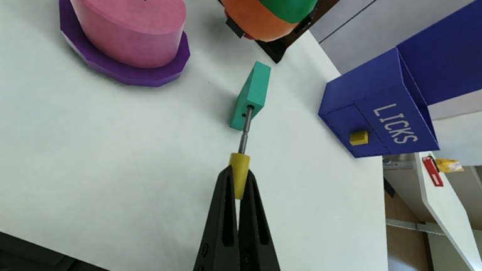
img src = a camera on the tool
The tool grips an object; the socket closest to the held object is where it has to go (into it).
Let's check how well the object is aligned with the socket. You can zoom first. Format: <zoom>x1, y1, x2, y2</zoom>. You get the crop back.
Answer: <zoom>210, 60, 310, 160</zoom>
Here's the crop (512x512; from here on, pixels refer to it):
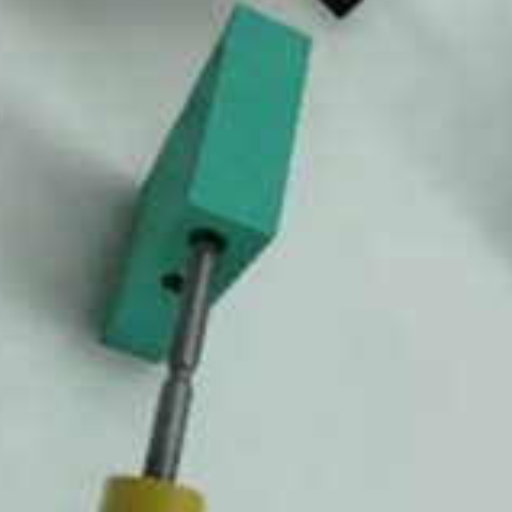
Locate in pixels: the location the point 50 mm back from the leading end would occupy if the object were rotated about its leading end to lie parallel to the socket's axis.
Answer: [150, 492]
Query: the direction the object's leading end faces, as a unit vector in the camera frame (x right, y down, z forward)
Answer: [0.20, -0.94, 0.28]
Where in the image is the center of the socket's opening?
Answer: [207, 241]
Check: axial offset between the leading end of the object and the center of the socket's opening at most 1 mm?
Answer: yes
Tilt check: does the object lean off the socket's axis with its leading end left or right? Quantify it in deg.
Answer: left, 1°
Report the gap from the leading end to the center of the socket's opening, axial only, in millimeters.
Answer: 1 mm
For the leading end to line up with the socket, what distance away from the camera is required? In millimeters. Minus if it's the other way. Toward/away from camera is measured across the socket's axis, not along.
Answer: 1
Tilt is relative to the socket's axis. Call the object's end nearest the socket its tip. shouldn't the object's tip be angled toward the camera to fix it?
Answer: no
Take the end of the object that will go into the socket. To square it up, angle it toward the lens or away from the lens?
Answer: Away from the lens
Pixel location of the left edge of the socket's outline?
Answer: [186, 237]
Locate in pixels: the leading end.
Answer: [206, 243]
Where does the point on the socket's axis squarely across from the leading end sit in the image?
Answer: [206, 246]
